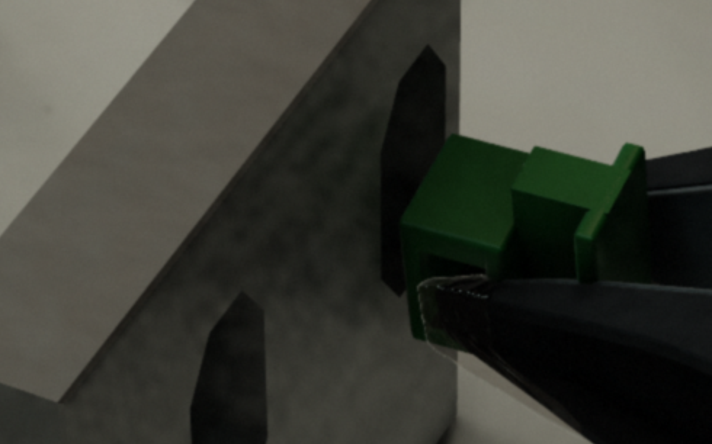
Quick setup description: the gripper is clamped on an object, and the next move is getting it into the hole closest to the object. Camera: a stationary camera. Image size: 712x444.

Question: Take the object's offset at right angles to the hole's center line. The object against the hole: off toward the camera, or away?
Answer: away

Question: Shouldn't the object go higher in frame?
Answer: Yes

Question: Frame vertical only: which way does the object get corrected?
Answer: Toward the top

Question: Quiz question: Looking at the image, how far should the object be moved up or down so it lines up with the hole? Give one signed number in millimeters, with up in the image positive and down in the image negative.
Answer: +9 mm

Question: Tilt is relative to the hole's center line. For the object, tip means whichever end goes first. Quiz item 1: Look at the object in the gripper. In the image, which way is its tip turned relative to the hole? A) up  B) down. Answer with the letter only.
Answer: B

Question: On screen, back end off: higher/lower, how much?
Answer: Higher, 3°

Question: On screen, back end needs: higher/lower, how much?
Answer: Lower, 3°

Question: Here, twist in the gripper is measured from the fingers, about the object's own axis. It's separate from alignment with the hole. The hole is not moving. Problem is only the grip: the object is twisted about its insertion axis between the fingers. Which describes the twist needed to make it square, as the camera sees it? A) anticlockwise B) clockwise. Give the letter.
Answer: B

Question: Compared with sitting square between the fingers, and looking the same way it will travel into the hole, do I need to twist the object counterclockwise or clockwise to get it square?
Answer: clockwise

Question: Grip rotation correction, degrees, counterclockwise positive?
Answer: -6°
